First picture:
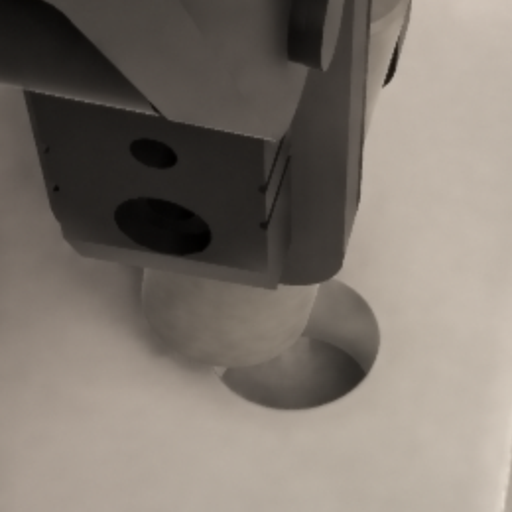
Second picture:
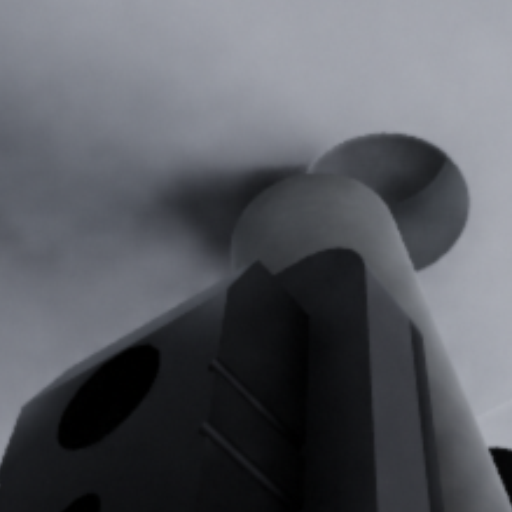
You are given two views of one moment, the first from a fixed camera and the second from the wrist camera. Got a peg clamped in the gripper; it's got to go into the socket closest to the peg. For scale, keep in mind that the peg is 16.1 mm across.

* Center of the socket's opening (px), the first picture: x=294, y=336
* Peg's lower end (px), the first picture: x=227, y=300
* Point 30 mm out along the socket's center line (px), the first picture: x=294, y=154
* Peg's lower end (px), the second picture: x=315, y=246
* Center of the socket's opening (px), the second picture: x=383, y=210
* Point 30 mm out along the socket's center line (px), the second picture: x=411, y=437
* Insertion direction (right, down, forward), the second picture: [-0.10, -0.60, 0.79]
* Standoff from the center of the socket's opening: 2 mm
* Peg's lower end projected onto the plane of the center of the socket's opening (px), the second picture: x=314, y=233
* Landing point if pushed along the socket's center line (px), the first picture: x=228, y=312
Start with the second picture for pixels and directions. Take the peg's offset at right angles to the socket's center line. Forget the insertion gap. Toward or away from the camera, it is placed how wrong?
Too far away from the camera
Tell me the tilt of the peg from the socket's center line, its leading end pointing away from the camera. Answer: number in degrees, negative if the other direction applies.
5.2
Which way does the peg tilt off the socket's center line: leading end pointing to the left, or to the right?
Left
